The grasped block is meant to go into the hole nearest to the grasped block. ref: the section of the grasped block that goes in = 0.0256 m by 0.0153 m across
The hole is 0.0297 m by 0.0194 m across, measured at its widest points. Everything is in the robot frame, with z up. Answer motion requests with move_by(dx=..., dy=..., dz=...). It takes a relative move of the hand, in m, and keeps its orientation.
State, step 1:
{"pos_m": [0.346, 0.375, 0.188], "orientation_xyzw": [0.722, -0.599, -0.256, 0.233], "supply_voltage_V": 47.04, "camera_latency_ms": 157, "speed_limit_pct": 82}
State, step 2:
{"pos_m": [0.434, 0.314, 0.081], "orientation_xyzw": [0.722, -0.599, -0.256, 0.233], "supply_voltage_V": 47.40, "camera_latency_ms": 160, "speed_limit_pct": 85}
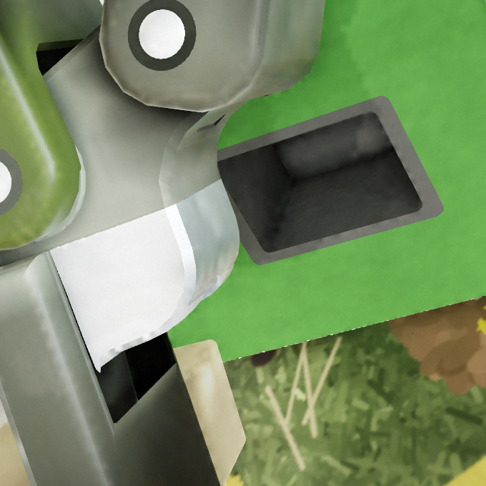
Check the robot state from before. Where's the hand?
[0.434, 0.314, 0.081]
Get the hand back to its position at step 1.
move_by(dx=-0.088, dy=0.061, dz=0.107)
